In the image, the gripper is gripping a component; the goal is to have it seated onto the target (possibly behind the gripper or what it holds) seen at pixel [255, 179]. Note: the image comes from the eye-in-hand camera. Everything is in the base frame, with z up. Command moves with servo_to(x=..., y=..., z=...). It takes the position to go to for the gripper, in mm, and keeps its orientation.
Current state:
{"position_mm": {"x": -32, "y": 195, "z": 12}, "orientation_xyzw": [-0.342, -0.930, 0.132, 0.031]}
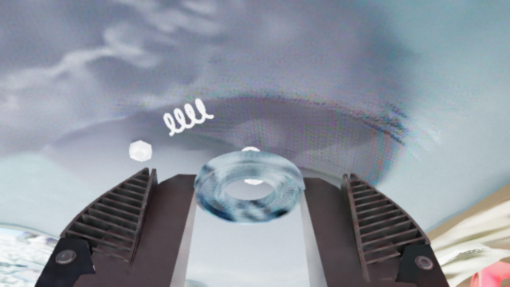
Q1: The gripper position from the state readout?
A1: {"x": -32, "y": 195, "z": 12}
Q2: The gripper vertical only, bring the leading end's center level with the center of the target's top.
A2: servo_to(x=-32, y=195, z=7)
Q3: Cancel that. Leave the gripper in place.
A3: servo_to(x=-32, y=195, z=12)
